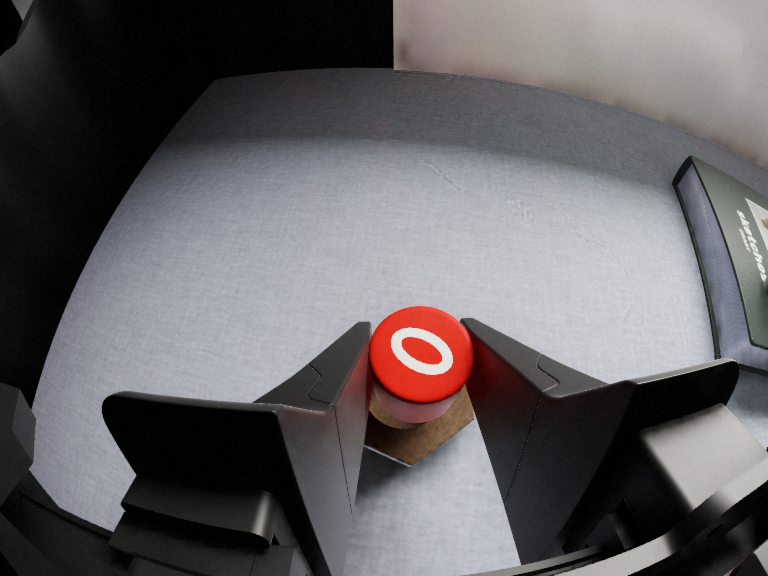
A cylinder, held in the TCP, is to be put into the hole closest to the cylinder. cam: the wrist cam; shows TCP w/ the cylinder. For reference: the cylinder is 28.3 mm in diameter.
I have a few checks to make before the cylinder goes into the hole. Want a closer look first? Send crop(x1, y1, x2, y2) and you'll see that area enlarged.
crop(310, 310, 500, 500)
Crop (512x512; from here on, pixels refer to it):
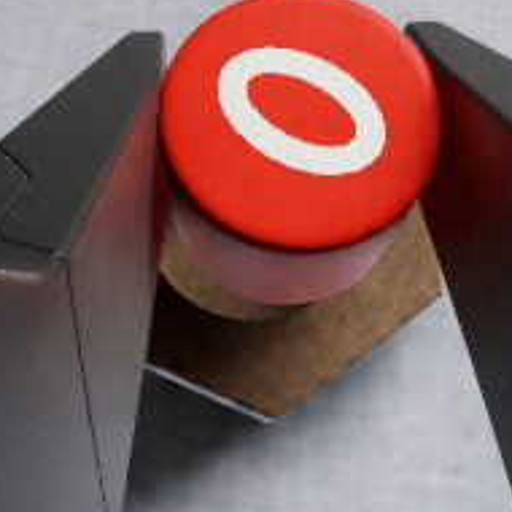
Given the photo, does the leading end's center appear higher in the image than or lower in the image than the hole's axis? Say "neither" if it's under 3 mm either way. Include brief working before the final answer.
Leading end at (285, 196), hole at (253, 213)
Gap along the axis ≈ 11.3 mm
Pushed straight in, it lands at (280, 217)
Its miss has a component of 4.0 px down in the image
Scale that way ≈ 7.01 px/mm
Offset = 4.0 / 7.01 = 0.6 mm
Final answer: neither
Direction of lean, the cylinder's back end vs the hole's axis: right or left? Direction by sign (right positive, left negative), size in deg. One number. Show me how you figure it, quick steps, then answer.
Leading end at (285, 196)
20 mm back along its center line: (295, 142)
If it were straight, that would be at (295, 148)
The difference has a component of 0.6 px left
At about 9.4 px/mm, that's 0.6 / 9.4 = 0.1 mm
Its back end leans asin(0.1 / 20) = 0° that way
Final answer: 0
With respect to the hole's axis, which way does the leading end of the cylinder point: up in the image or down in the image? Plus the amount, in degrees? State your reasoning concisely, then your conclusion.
Leading end at (285, 196)
20 mm back along its center line: (295, 142)
If it were straight, that would be at (295, 148)
The difference has a component of 6.0 px up in the image
At about 8.92 px/mm, that's 6.0 / 8.92 = 0.7 mm
Its back end leans asin(0.7 / 20) = 2° that way, so its leading end points down in the image
Final answer: 2° down
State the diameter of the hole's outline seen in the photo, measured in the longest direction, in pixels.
216
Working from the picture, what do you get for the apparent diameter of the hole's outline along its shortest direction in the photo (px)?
206
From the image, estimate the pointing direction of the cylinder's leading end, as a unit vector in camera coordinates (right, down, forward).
[0.03, 0.53, 0.85]
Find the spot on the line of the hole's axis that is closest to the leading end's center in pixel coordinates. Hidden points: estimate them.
(255, 192)
